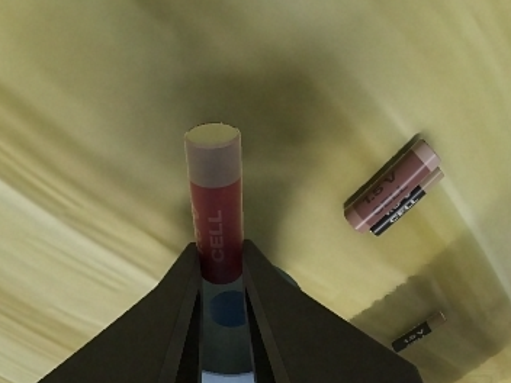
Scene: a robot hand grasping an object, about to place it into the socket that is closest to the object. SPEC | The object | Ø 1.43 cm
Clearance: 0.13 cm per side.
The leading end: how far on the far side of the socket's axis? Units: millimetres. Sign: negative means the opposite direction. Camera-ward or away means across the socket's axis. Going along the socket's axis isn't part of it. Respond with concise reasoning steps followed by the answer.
Leading end at (221, 271), socket at (231, 308)
Gap along the axis ≈ 16.7 mm
Pushed straight in, it lands at (223, 302)
Its miss has a component of 6.0 px further from the camera
Scale that way ≈ 2.15 px/mm
Offset = 6.0 / 2.15 = 2.8 mm
Final answer: 2.8
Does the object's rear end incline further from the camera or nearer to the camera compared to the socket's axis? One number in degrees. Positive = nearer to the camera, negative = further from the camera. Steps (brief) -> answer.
If it were straight, the object would be seen about 43° from end-on
It's seen about 43° from end-on
Its rear end leans 43 - 43 = 0°
Final answer: 0
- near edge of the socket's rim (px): (233, 327)
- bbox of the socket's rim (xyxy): [208, 290, 255, 327]
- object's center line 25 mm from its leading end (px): (217, 213)
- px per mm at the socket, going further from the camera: 2.2
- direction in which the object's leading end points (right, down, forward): [0.05, 0.85, 0.52]
